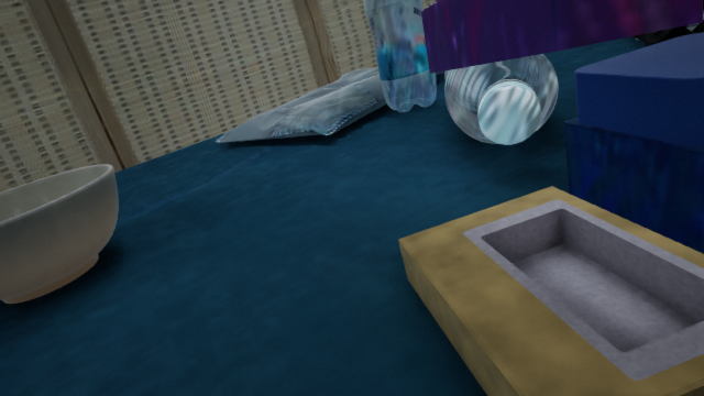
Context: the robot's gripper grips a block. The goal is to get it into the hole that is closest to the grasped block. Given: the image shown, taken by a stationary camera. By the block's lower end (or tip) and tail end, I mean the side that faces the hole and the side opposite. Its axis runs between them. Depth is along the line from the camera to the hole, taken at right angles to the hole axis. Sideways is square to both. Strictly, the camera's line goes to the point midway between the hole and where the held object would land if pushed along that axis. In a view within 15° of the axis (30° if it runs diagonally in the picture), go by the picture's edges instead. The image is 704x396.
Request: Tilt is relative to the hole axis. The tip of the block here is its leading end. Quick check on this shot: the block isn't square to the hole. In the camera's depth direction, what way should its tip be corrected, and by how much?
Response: Away from the camera, 8°
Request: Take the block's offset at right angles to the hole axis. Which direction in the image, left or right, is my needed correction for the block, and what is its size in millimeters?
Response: Right, 8.2 mm
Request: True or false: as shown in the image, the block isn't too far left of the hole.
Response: False
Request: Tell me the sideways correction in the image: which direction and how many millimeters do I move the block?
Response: Right, 8.2 mm
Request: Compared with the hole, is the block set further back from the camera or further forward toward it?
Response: Further back
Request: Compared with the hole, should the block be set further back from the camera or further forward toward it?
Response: Further forward
